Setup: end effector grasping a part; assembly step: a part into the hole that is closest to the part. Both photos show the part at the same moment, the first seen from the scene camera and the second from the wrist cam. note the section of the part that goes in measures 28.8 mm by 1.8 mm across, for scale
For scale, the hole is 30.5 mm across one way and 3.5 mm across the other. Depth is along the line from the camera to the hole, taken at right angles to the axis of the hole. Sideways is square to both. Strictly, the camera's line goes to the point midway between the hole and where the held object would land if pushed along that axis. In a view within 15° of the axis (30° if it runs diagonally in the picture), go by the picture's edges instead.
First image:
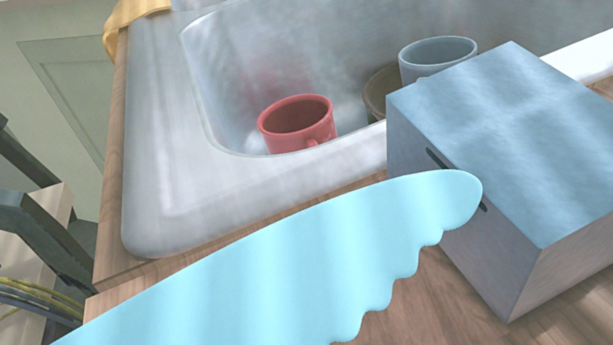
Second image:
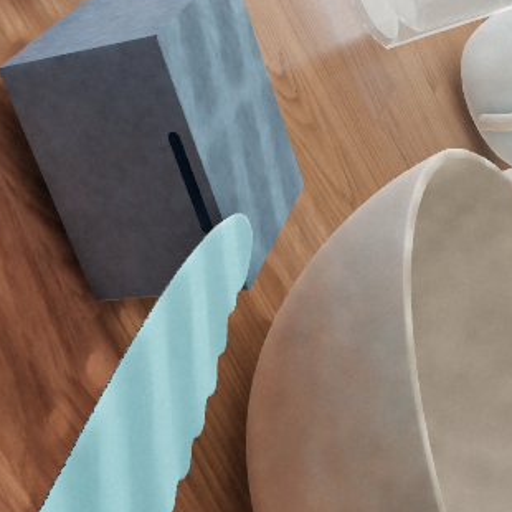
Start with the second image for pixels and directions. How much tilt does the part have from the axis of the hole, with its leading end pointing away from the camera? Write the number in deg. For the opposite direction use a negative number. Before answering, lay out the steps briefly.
If it were straight, the part would be seen about 37° from end-on
It's seen about 38° from end-on
Its tail end leans 38 - 37 = 1° away from the camera, so its leading end points towards the camera
Answer: -1

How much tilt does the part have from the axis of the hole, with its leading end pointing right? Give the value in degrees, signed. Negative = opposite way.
-1

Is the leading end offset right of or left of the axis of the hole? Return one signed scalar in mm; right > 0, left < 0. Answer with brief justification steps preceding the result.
Leading end at [249, 225], hole at [190, 183]
Gap along the axis ≈ 3.3 mm
Pushed straight in, it lands at [253, 218]
Its miss has a component of 71.0 px right
Scale that way ≈ 3.89 px/mm
Offset = 71.0 / 3.89 = 18.3 mm
Answer: +18.3

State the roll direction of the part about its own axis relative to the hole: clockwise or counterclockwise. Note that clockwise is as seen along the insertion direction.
Clockwise
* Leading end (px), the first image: [477, 178]
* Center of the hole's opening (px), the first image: [454, 177]
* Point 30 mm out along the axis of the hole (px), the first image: [371, 218]
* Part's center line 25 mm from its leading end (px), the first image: [400, 219]
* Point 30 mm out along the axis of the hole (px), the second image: [146, 247]
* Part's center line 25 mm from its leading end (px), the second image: [217, 283]
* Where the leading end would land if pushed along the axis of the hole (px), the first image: [487, 174]

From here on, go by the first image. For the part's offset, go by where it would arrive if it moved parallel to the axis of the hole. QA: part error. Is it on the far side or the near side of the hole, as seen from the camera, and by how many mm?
Near side, 18.0 mm
